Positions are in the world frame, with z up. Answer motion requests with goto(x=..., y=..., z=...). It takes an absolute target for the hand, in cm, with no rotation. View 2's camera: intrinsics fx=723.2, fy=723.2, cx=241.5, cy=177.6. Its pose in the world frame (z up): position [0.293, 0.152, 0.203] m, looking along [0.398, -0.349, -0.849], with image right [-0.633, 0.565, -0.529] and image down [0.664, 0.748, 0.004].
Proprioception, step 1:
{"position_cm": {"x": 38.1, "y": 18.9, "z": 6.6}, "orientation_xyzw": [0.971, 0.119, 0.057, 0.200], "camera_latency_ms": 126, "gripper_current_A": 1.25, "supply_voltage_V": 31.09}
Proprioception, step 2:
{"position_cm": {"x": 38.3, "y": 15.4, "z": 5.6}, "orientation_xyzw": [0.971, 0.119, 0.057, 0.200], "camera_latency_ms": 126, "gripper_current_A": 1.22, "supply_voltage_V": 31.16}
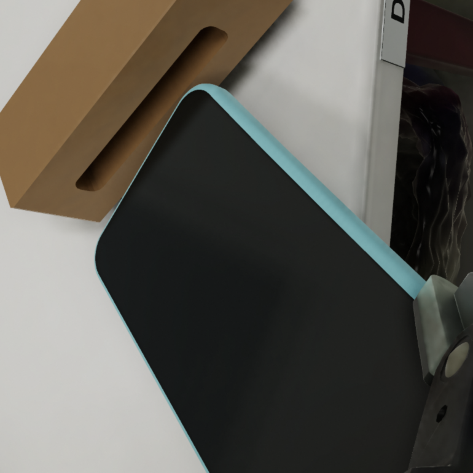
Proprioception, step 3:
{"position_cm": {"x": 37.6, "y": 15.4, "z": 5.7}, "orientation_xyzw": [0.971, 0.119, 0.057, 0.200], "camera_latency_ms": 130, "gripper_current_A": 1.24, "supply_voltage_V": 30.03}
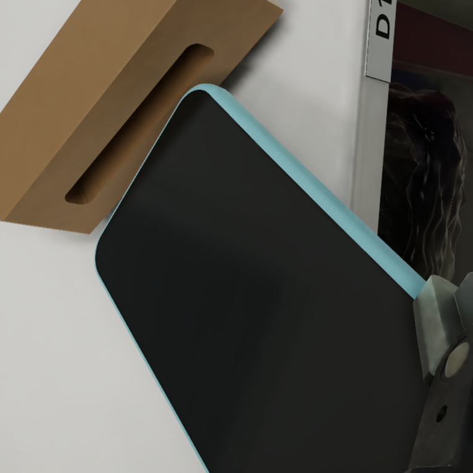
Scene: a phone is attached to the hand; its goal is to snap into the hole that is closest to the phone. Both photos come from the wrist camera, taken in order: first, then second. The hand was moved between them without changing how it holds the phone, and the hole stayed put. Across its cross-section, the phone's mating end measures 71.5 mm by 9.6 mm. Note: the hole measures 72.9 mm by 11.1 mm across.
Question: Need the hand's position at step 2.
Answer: {"x": 38.3, "y": 15.4, "z": 5.6}

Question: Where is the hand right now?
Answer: {"x": 37.6, "y": 15.4, "z": 5.7}

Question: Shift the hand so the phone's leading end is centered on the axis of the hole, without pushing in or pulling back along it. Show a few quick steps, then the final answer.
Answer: Now at {"x": 37.6, "y": 15.4, "z": 5.7}
Move by {"x": -0.3, "y": 0.0, "z": 0.1}
x: 37.6 - 0.3 = 37.3
y: 15.4 + 0.0 = 15.4
z: 5.7 + 0.1 = 5.8
=> goto(x=37.3, y=15.4, z=5.8)
